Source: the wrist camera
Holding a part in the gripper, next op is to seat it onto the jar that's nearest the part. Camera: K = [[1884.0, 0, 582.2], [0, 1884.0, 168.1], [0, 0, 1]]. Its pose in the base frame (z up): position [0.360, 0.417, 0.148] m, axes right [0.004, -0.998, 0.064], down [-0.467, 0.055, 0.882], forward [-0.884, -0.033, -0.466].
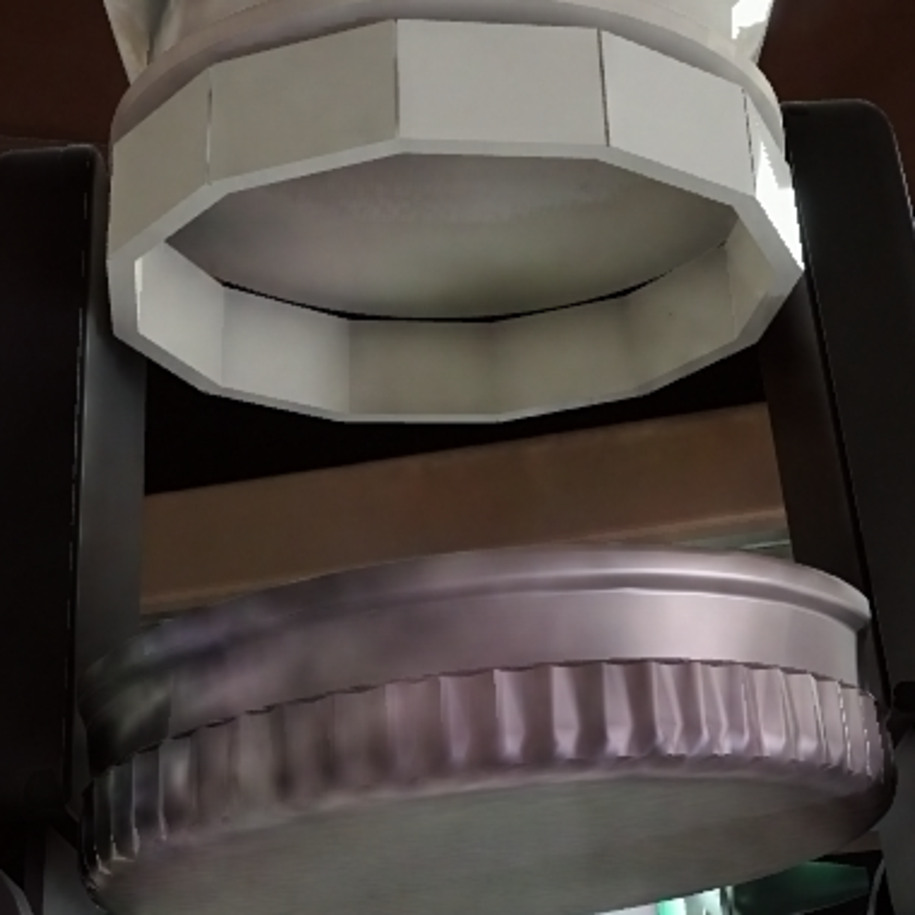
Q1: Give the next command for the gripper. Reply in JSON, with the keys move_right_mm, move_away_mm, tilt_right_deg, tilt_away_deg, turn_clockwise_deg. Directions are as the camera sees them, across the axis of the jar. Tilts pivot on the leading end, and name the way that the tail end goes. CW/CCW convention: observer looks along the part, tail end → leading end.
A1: {"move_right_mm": -0.6, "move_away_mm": -8.9, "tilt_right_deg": -3, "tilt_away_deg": 2, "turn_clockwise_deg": 0}

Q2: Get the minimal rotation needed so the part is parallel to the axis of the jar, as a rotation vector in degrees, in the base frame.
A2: [-3, -2, 0]

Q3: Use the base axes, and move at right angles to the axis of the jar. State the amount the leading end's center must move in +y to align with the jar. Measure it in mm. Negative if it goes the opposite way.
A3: 0.2

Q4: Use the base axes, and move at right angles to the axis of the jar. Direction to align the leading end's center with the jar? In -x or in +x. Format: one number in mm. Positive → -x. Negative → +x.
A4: -9.0

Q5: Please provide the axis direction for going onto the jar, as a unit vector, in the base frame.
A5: [0.00, 0.00, -1.00]

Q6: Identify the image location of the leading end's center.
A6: (480, 676)

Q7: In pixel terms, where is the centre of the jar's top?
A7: (456, 303)

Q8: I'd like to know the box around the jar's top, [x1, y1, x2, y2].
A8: [105, 137, 795, 423]

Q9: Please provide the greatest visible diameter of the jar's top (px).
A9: 690 px

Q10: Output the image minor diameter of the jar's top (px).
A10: 285 px

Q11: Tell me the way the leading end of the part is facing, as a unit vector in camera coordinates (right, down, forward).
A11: [-0.12, -0.86, 0.49]

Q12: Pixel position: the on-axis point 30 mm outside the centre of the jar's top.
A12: (476, 872)

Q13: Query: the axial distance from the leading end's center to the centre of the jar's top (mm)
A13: 18.6 mm

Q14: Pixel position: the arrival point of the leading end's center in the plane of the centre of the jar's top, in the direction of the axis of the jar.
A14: (468, 363)

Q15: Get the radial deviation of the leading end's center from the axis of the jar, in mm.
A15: 9.0 mm
